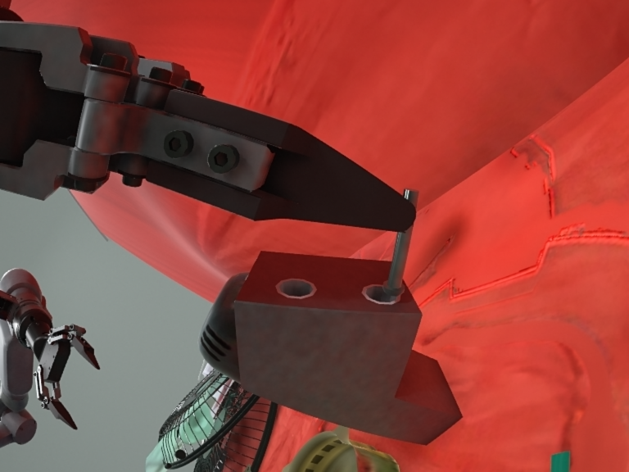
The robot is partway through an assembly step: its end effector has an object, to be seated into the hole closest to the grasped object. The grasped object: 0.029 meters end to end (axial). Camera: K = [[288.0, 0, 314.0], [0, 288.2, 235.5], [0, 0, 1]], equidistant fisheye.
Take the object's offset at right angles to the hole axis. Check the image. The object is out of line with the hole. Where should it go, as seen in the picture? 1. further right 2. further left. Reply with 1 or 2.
2
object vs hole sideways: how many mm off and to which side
3.0 mm, right
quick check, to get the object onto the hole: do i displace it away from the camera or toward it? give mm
away from the camera, 2.6 mm
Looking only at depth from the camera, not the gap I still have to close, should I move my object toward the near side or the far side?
Toward the far side.
